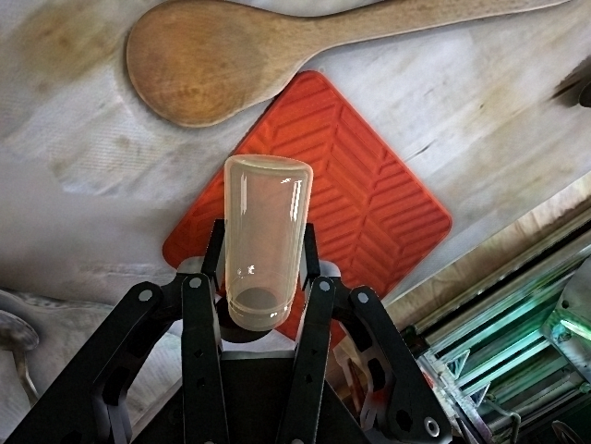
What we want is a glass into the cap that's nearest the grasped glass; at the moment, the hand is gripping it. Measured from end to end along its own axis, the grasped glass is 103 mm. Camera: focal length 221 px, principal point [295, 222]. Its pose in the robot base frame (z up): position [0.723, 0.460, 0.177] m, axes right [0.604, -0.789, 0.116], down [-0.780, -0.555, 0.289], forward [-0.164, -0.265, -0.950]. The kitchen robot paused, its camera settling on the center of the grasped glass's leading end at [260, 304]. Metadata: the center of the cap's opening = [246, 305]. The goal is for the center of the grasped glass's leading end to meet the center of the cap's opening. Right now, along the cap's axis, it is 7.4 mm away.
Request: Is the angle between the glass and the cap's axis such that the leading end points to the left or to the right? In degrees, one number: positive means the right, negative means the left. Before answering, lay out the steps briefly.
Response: Leading end at [260, 304]
50 mm back along its center line: [264, 245]
If it were straight, that would be at [256, 240]
The difference has a component of 7.2 px to the right
At about 1.56 px/mm, that's 7.2 / 1.56 = 4.6 mm
Its tail end leans asin(4.6 / 50) = 5° that way, so its leading end points to the left
=> -5
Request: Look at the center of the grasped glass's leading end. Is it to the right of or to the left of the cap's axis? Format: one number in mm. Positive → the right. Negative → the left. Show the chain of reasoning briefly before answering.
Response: Leading end at [260, 304], cap at [246, 305]
Gap along the axis ≈ 7.4 mm
Pushed straight in, it lands at [260, 313]
Its miss has a component of 14.4 px to the right
Scale that way ≈ 1.35 px/mm
Offset = 14.4 / 1.35 = 10.7 mm
=> 10.7
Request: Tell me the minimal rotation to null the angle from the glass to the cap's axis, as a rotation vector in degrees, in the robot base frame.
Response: [-5, 7, 6]
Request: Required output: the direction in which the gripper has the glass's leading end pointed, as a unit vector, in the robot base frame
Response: [-0.84, -0.52, -0.14]
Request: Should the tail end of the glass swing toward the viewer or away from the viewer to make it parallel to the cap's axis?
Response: away
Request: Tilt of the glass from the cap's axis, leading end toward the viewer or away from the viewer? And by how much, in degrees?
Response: away, 9°
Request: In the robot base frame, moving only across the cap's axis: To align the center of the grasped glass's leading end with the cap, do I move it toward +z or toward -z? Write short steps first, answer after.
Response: Move to the right ≈ -10.6 mm, along [0.61, -0.78, -0.11]
Move away from the viewer ≈ 11.6 mm, along [-0.07, 0.09, -0.99]
z: -10.6 × -0.11 + 11.6 × -0.99 = -10.3 mm
=> -z
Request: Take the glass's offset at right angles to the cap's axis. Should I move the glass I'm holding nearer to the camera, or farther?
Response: I should move it farther.
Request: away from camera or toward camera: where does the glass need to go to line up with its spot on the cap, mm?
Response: away from camera, 11.6 mm
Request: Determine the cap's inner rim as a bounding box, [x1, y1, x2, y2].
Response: [213, 288, 276, 328]
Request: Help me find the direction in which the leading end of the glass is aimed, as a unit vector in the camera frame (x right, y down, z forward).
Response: [-0.12, 0.90, 0.41]
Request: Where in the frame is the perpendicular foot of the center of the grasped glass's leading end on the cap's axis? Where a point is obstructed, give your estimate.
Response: [245, 297]
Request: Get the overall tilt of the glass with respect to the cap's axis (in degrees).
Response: 11°
